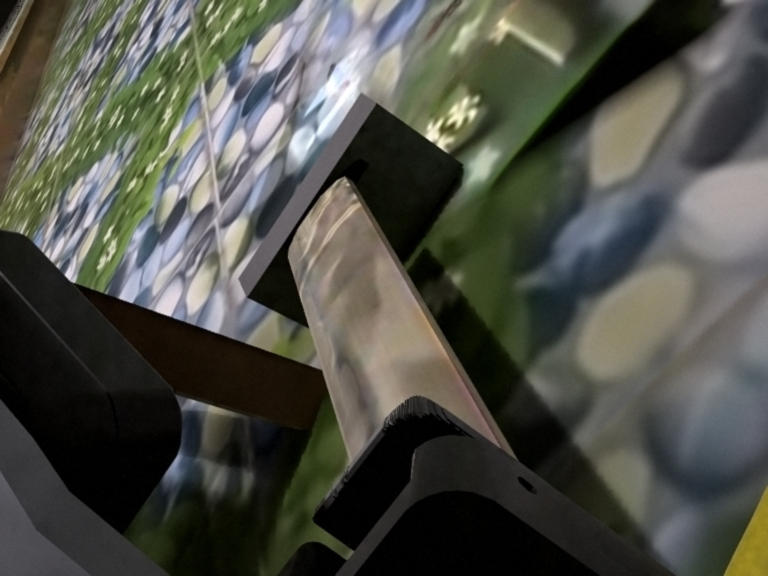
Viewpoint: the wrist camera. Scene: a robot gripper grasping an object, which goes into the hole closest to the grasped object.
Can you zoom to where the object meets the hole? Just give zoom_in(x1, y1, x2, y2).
zoom_in(250, 80, 560, 390)
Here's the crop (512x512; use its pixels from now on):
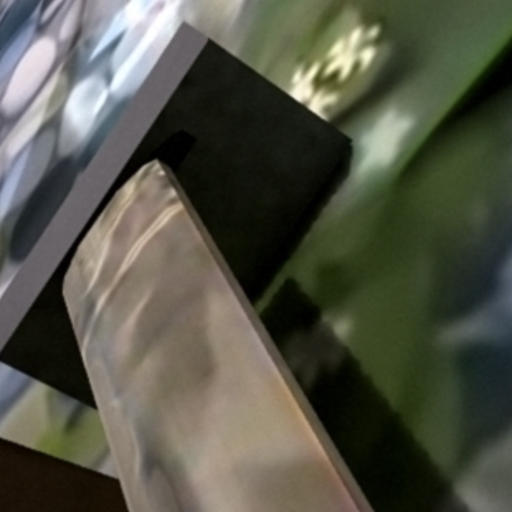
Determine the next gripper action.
Swing the object's rear end 7° to the right, pivoting on its leading end. Shift the object 9 mm to the right and 5 mm toward the top of the picture. Then guide it straight in.
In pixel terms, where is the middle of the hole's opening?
(136, 200)
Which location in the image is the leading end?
(110, 226)
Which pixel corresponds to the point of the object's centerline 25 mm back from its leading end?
(123, 258)
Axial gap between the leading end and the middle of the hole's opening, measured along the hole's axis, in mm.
4 mm
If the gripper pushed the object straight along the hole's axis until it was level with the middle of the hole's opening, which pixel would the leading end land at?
(106, 222)
